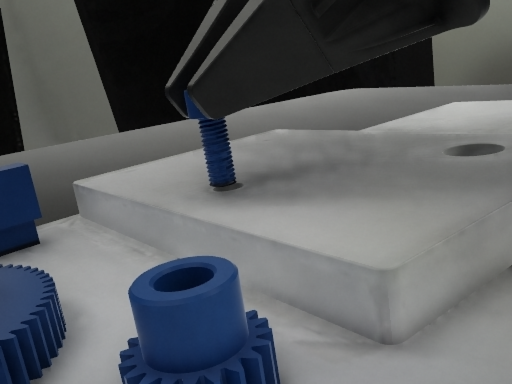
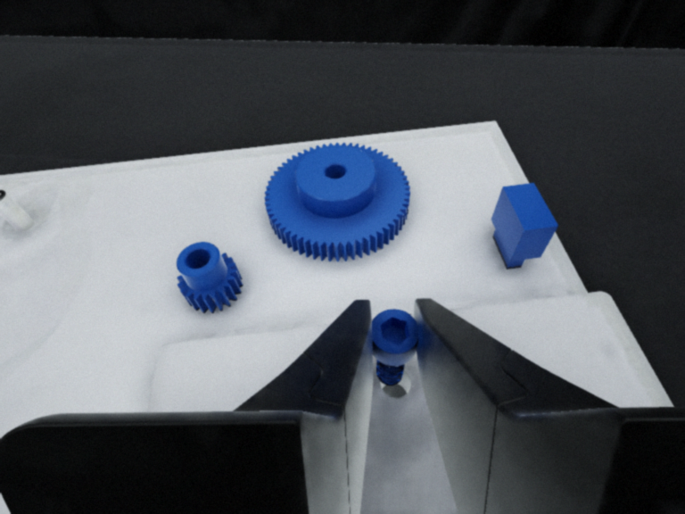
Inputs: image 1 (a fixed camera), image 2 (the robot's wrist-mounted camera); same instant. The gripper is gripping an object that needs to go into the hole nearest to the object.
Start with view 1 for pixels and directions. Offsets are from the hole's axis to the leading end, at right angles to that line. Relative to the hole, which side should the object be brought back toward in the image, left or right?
Right
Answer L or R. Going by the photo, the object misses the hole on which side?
L
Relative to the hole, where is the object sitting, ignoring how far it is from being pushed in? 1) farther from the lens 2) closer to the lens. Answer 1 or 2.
2
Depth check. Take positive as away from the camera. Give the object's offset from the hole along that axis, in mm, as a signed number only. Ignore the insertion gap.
-2.6
